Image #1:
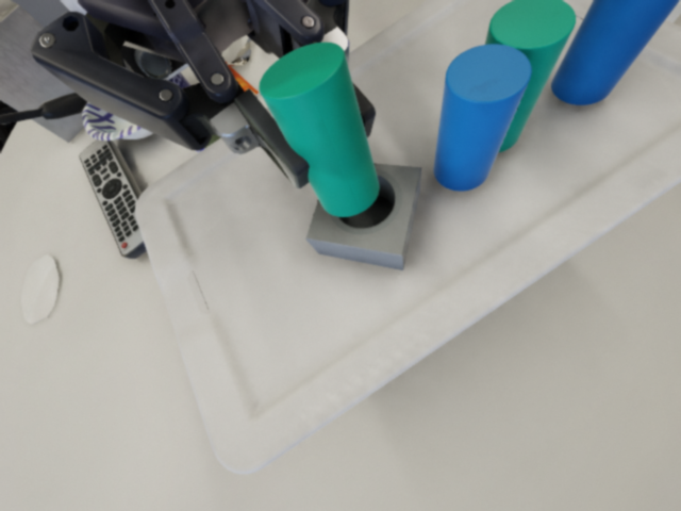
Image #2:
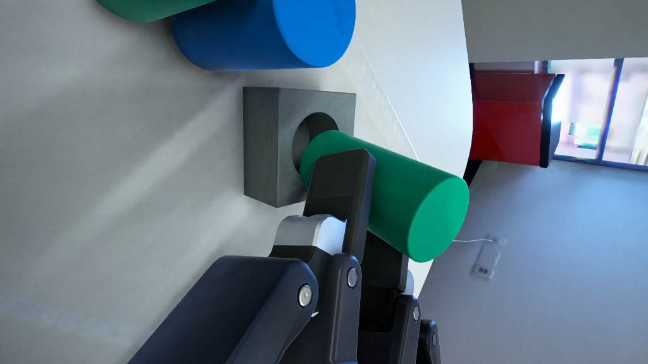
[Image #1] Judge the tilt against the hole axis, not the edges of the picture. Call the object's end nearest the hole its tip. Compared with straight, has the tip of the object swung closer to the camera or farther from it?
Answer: closer
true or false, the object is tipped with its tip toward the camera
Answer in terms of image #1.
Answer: true
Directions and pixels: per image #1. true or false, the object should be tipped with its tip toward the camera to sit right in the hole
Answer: false
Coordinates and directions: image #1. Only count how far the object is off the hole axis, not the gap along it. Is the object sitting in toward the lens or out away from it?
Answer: out
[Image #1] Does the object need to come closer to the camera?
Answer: Yes.
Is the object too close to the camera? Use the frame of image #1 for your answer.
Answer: No.
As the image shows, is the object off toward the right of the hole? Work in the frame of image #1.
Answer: No
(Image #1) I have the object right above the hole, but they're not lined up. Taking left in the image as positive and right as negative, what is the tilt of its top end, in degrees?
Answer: 1.8°
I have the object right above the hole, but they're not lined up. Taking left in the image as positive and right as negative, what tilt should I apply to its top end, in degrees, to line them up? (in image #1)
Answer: -1.8°
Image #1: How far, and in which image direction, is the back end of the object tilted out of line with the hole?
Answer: 1.8° to the left
